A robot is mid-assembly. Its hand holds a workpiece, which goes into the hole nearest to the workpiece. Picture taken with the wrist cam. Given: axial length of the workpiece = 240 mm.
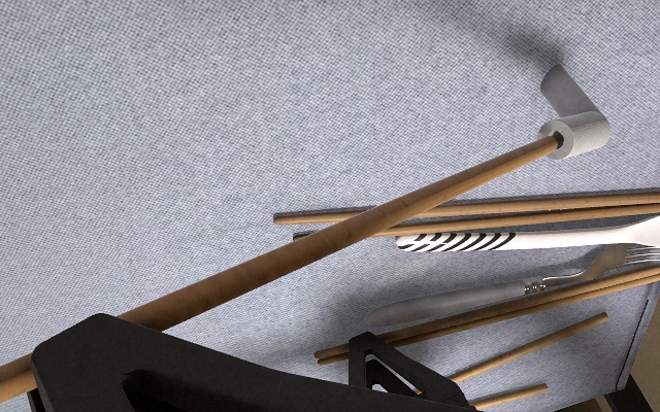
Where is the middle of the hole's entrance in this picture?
(555, 140)
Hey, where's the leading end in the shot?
(550, 143)
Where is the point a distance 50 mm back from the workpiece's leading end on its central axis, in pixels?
(491, 169)
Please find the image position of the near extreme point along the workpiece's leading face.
(557, 141)
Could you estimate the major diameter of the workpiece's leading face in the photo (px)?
16 px
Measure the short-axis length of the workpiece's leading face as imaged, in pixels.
15 px
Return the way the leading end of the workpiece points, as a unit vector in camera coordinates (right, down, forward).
[0.64, -0.24, 0.73]
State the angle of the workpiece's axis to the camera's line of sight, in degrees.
24°
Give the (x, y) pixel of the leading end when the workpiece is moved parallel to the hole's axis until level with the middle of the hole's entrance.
(554, 142)
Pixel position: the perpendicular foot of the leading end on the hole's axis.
(550, 141)
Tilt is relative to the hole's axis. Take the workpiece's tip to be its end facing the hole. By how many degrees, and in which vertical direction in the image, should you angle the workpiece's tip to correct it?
4° down
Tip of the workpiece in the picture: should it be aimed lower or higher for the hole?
lower
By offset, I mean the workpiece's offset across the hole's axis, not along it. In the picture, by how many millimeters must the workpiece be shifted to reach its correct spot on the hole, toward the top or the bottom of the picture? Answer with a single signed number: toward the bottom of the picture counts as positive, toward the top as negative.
-1 mm
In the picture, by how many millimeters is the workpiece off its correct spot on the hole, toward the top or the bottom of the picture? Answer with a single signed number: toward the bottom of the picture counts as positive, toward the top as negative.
+1 mm
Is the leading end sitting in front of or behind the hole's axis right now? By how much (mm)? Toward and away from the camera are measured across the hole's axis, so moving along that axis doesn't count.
0 mm
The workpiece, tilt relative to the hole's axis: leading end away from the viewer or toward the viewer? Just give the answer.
Away
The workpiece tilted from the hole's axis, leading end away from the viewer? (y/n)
Yes
